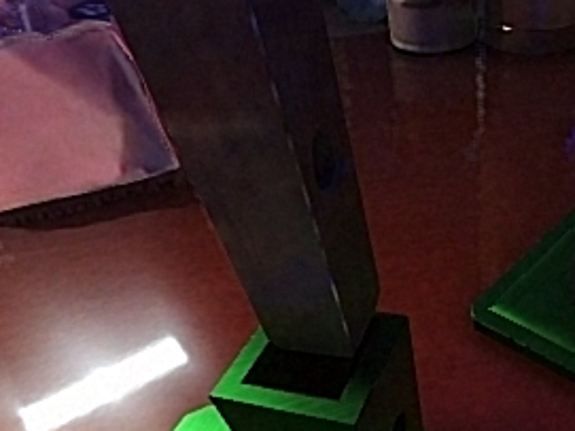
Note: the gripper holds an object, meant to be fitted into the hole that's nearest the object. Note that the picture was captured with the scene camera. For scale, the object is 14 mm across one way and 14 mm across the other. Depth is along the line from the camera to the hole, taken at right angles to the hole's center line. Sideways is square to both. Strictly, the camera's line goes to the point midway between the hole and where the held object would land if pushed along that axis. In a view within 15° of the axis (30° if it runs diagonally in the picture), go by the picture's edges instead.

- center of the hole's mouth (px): (313, 353)
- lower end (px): (330, 327)
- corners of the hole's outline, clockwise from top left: (291, 314), (376, 327), (339, 399), (245, 381)
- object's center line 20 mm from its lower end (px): (292, 212)
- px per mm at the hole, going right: 6.4
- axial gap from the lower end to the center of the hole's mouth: 1.3 mm
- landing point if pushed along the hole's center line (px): (332, 333)
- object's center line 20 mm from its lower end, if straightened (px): (295, 211)
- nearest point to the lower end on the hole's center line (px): (311, 347)
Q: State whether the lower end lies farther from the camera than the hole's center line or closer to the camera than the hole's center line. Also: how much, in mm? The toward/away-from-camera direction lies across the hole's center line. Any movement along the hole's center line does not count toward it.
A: 3.3 mm farther
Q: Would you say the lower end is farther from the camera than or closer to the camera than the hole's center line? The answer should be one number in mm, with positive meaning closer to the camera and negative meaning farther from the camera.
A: -3.3
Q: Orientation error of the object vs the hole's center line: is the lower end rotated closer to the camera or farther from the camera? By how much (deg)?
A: 0.2° farther
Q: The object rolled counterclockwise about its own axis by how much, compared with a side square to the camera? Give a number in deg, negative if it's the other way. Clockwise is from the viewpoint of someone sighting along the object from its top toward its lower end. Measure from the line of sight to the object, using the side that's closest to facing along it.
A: -33.3
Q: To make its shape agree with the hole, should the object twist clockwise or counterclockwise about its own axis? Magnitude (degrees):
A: 2.5° clockwise
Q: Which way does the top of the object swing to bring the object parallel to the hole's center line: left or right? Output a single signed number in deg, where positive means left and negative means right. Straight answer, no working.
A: -1.1
